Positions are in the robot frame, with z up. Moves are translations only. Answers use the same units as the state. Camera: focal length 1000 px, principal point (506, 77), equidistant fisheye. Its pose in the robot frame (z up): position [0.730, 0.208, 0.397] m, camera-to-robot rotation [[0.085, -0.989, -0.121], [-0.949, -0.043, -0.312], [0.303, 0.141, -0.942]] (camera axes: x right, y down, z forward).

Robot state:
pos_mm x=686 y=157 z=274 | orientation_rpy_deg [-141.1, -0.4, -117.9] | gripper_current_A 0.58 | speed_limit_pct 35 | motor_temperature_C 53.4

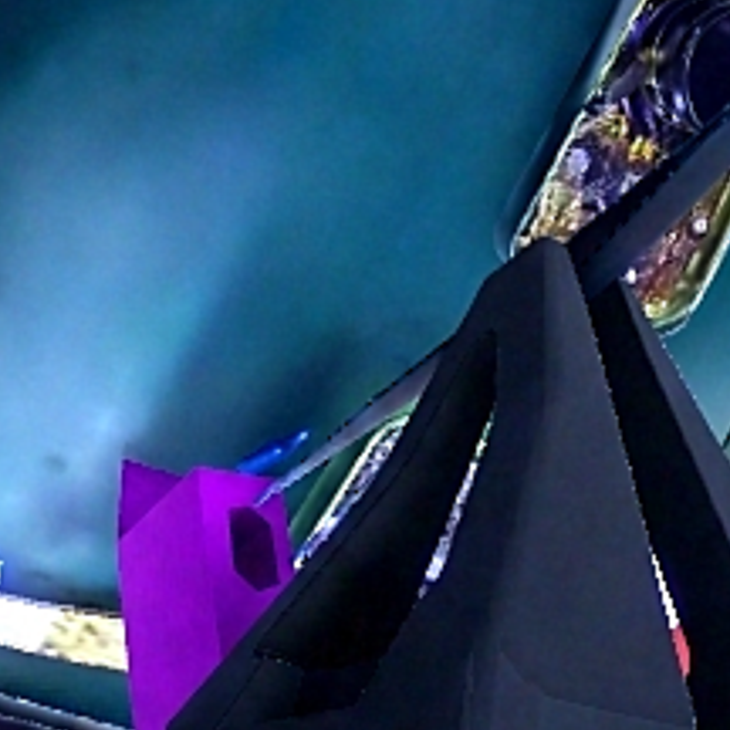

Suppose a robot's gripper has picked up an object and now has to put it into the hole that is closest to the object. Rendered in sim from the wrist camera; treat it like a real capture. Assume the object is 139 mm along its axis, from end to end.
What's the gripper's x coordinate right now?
686
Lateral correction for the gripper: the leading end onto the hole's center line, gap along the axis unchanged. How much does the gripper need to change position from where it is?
x=0 y=1 z=1
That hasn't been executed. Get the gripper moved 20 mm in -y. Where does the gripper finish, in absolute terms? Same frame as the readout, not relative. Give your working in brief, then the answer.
Now at x=686 y=157 z=274
Move by x=0 y=-20 z=0
x: 686 + 0 = 686
y: 157 - 20 = 137
z: 274 + 0 = 274
So: x=686 y=137 z=274
